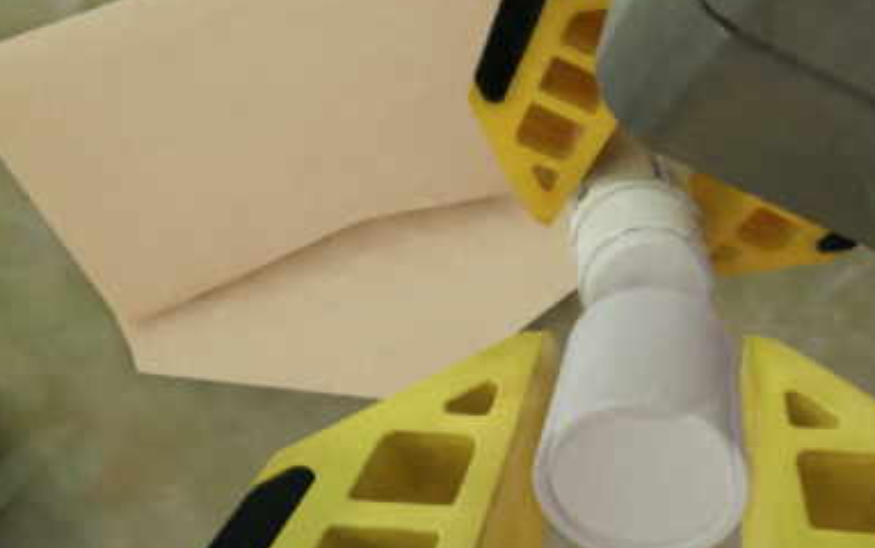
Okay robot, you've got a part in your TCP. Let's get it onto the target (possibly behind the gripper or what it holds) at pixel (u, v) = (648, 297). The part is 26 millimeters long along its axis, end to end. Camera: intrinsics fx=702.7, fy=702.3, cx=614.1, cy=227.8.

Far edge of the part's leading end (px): [660, 424]
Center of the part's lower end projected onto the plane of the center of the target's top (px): [645, 328]
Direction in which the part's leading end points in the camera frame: [0.09, -0.42, 0.90]
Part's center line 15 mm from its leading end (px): [644, 425]
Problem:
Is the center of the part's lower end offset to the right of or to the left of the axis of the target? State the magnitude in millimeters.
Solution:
Left, 1.2 mm
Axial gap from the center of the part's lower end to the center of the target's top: 8.3 mm
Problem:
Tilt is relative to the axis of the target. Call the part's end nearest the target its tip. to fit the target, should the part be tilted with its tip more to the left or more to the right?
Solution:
left
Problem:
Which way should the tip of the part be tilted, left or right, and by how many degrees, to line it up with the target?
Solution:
Left, 8 degrees
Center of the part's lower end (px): [650, 358]
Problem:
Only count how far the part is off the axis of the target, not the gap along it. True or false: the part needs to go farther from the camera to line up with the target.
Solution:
False
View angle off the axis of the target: 31°
